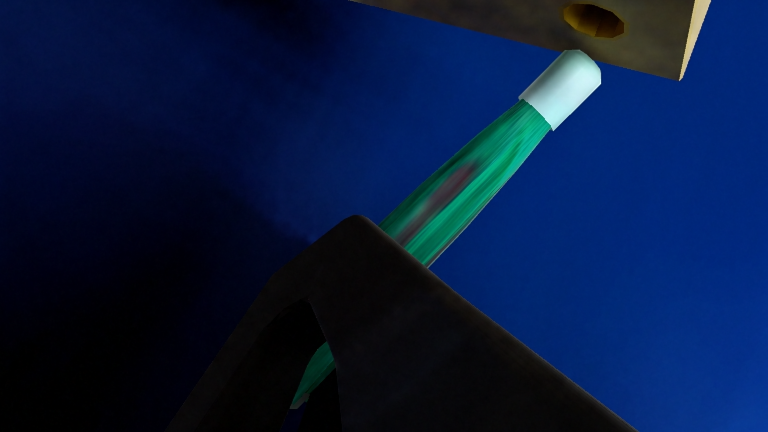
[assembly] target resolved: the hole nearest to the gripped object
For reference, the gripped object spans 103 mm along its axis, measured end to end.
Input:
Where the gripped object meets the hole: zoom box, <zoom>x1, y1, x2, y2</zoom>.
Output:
<zoom>340, 0, 720, 380</zoom>
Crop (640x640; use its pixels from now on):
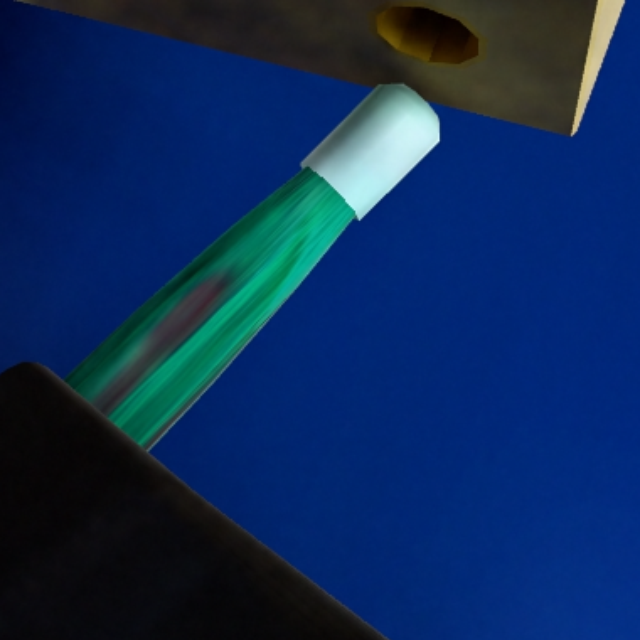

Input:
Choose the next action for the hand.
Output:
Tilt the gripped object's back end 24.2° right and 10.1° toward the camera, pivoting on its leading end. Move the gripped object 1 mm left and 5 mm toward the camera. Then push it straight in.
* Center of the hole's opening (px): (426, 35)
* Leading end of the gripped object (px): (420, 101)
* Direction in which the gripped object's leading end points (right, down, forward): [0.70, -0.70, -0.10]
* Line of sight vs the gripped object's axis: 76.8°
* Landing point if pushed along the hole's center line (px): (430, 75)
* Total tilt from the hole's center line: 26.1°
